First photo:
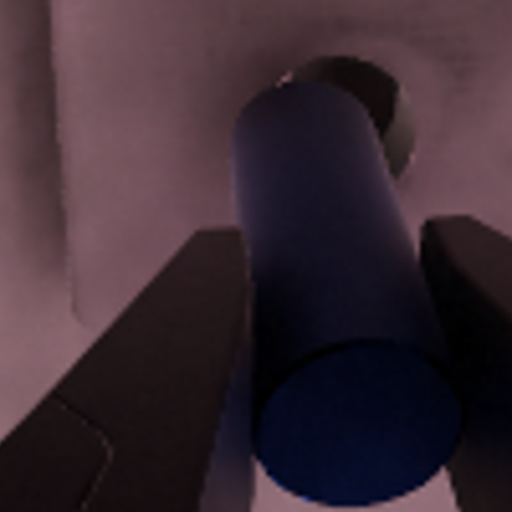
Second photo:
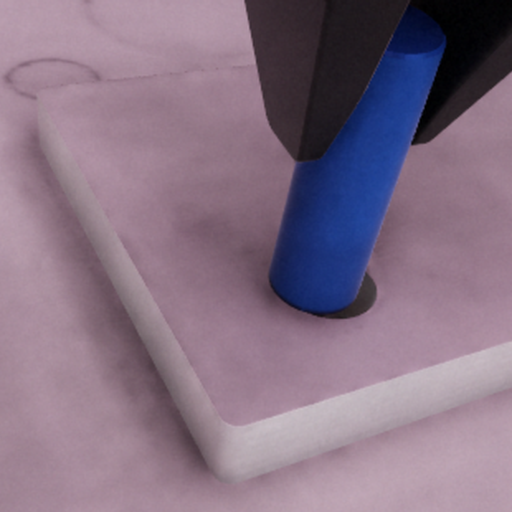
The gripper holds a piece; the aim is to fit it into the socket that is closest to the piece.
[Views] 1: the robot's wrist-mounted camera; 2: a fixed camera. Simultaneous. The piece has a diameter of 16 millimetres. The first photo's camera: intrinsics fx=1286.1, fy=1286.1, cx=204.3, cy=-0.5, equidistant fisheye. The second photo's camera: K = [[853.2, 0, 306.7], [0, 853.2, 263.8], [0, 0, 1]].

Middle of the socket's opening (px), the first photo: (337, 133)
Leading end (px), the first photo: (302, 146)
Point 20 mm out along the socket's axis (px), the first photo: (358, 200)
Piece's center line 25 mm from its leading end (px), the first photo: (326, 262)
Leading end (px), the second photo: (312, 282)
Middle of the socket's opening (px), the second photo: (329, 285)
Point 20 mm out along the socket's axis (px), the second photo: (348, 192)
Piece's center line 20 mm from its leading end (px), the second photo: (339, 194)
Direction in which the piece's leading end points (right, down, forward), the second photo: [-0.20, 0.71, 0.68]
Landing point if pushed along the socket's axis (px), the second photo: (311, 292)
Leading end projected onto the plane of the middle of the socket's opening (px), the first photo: (300, 139)

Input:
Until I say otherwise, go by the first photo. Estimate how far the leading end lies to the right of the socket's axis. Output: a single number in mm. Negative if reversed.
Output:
-4.0

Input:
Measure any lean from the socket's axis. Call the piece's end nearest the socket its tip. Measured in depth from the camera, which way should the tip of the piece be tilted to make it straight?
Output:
Away from the camera

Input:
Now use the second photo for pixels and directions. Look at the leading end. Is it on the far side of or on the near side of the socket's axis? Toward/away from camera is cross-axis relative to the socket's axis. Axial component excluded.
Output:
Near side

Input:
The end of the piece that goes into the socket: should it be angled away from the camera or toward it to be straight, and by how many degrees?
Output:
Toward the camera, 4°
